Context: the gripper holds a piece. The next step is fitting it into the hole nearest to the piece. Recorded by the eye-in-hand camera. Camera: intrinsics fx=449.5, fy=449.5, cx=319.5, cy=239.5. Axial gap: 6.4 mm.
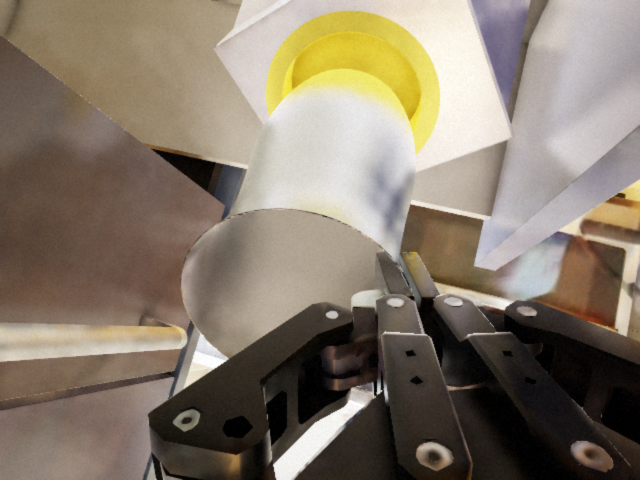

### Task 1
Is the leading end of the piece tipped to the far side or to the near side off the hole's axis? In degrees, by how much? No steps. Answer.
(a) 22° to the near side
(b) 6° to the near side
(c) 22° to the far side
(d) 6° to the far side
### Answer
d
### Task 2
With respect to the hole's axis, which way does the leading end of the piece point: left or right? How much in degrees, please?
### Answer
0°
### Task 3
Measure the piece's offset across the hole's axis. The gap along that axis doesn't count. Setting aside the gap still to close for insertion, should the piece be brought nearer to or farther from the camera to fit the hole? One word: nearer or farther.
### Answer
nearer
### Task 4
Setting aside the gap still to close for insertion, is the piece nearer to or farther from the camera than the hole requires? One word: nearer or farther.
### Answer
farther
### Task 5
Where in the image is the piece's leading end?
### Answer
x=343, y=133
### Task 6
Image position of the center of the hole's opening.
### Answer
x=350, y=105
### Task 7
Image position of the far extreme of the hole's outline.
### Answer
x=333, y=162
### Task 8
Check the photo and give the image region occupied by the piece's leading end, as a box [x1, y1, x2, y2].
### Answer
[282, 68, 407, 188]
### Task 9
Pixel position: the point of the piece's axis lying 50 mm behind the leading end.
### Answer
x=334, y=168
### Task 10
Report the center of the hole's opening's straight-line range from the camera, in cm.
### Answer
28.7 cm
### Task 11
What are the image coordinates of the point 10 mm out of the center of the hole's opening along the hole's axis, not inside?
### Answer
x=348, y=112
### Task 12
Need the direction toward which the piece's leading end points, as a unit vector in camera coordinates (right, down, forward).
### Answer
[0.15, -0.57, 0.81]
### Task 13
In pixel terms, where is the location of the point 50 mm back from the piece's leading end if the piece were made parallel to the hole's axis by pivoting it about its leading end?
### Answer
x=331, y=177
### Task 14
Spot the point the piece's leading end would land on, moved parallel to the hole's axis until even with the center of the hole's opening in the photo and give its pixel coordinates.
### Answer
x=345, y=128
